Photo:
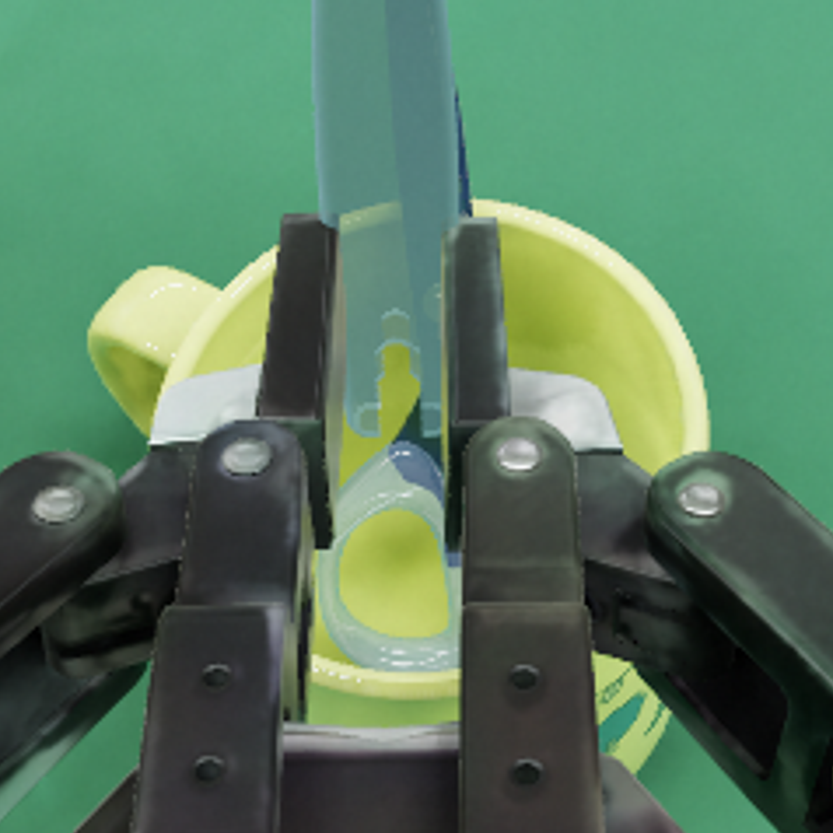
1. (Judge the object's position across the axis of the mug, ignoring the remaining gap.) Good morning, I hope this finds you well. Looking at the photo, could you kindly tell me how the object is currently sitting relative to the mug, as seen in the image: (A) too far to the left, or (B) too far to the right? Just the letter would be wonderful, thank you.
A
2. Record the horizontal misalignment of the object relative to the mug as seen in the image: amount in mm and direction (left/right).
3.4 mm left
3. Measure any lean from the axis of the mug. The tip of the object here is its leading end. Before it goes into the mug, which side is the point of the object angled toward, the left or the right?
It's angled toward the left.
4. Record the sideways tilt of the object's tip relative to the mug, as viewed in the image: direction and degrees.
Left, 5.6°
